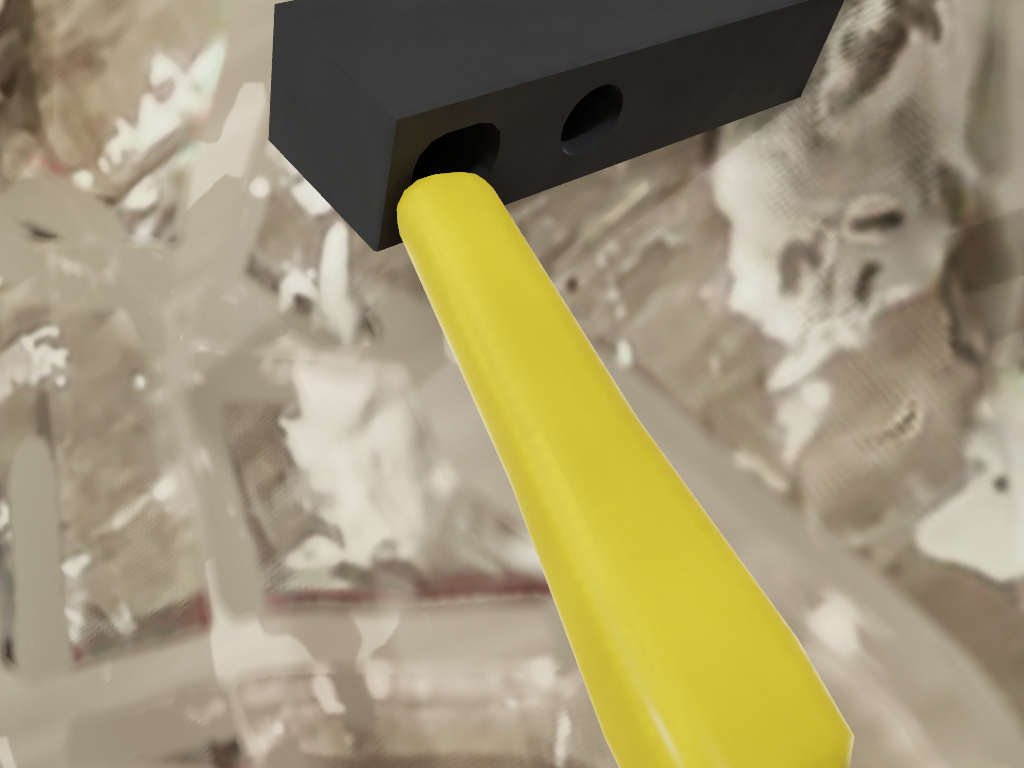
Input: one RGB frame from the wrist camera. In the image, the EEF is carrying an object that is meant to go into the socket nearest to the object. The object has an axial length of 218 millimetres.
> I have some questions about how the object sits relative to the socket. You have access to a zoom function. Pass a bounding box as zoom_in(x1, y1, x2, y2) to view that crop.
zoom_in(300, 30, 780, 510)
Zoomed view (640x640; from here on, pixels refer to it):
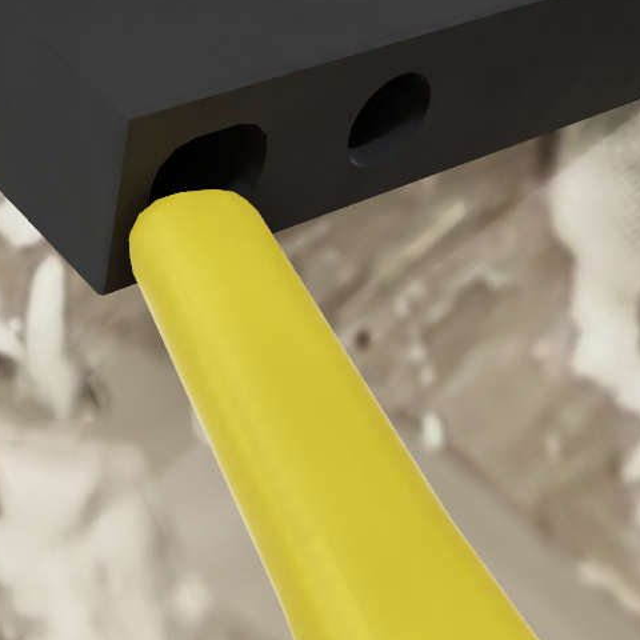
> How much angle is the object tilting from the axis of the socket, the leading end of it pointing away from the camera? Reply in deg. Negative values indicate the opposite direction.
12
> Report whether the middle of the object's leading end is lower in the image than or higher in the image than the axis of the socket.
Lower
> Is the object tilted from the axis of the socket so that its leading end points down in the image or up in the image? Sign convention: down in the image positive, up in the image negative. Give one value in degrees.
-13
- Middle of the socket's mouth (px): (208, 180)
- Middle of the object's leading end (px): (189, 229)
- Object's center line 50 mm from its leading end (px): (371, 578)
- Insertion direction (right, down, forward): [-0.62, -0.65, 0.43]
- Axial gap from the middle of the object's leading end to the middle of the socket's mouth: 3.3 mm
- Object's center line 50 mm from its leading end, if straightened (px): (498, 530)
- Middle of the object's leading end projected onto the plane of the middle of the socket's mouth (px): (171, 212)
